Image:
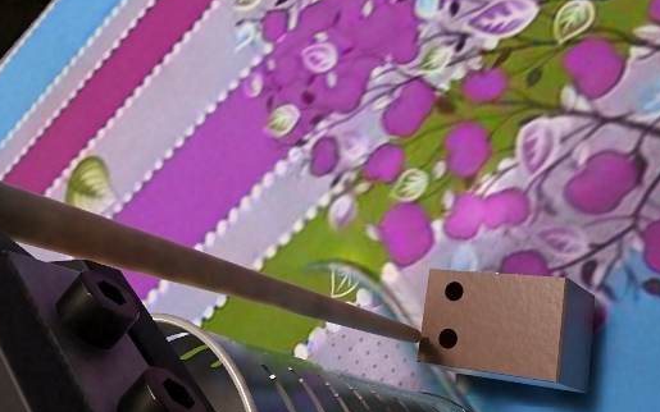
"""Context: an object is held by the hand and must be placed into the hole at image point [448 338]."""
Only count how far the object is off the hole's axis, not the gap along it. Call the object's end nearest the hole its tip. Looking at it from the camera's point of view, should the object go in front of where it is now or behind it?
front
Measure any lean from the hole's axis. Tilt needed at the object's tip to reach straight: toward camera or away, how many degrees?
Toward, 11.3°
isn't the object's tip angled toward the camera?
no
